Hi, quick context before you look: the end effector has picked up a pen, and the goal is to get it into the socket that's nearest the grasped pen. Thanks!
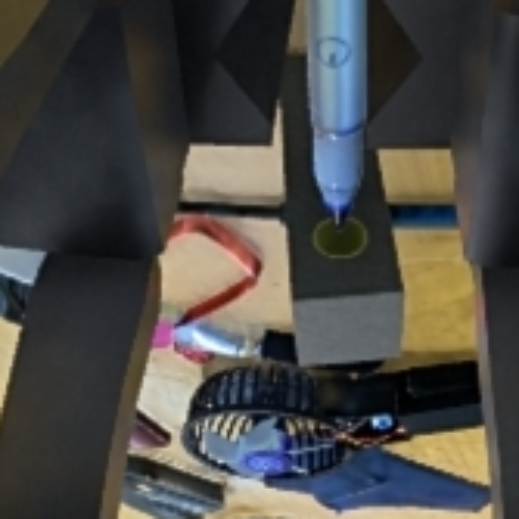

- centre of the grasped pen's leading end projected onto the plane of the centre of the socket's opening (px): x=340, y=237
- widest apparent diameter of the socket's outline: 50 px
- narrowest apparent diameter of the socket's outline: 38 px
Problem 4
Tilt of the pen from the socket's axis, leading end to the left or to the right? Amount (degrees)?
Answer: left, 0.8 degrees
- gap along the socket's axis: 2 mm
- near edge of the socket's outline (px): x=341, y=256
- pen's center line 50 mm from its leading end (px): x=338, y=13
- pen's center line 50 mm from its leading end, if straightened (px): x=334, y=28
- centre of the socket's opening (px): x=340, y=237
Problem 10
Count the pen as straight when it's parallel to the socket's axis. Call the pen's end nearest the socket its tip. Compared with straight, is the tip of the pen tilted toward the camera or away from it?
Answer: The tip is tilted 5.6° toward the camera.
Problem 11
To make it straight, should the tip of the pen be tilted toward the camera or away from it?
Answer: The tip should be tilted 5.6° away from the camera.
